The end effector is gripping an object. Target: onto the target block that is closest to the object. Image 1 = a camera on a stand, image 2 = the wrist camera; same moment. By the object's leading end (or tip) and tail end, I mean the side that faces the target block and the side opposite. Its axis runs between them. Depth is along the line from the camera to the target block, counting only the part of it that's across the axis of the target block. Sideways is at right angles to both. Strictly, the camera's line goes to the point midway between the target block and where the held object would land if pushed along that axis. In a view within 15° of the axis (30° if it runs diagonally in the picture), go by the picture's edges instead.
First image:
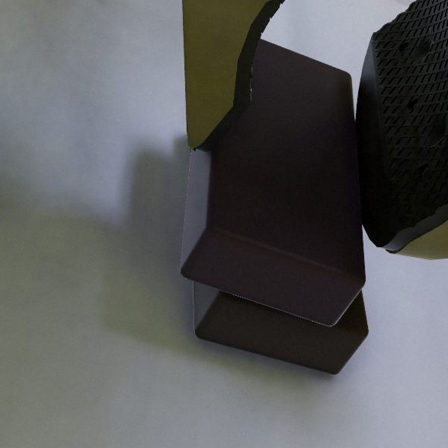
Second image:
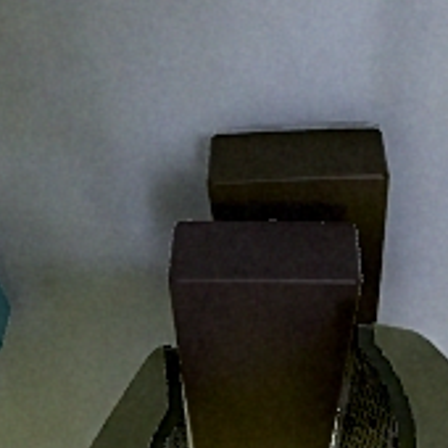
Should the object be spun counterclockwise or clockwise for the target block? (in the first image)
Counterclockwise
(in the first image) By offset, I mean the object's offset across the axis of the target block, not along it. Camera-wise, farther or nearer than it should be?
Nearer
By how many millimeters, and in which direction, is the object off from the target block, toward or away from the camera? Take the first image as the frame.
7 mm toward the camera
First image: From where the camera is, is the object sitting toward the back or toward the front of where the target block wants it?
front
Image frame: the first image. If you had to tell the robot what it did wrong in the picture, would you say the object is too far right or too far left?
I'd say it's too far left.
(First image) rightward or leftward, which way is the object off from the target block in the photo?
leftward
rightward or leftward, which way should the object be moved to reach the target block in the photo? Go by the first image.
rightward
